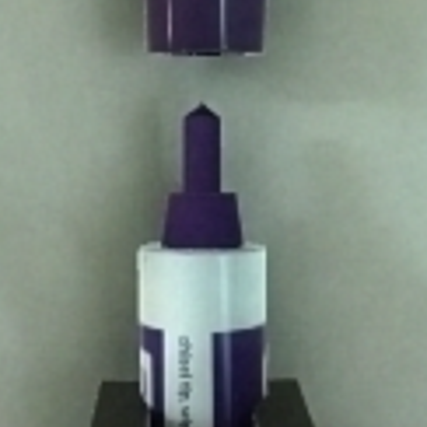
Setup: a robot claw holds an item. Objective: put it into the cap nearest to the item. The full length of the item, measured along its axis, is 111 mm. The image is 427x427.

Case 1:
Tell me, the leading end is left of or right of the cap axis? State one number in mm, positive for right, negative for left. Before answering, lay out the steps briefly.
Leading end at [201, 102], cap at [205, 54]
Gap along the axis ≈ 6.4 mm
Pushed straight in, it lands at [201, 54]
Its miss has a component of 3.5 px left
Scale that way ≈ 7.48 px/mm
Offset = 3.5 / 7.48 = 0.5 mm
So: -0.5
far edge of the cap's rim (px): [205, 56]
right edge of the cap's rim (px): [247, 54]
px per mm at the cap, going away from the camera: 0.3
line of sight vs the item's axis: 86 deg
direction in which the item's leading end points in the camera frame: [0.00, -0.99, 0.15]
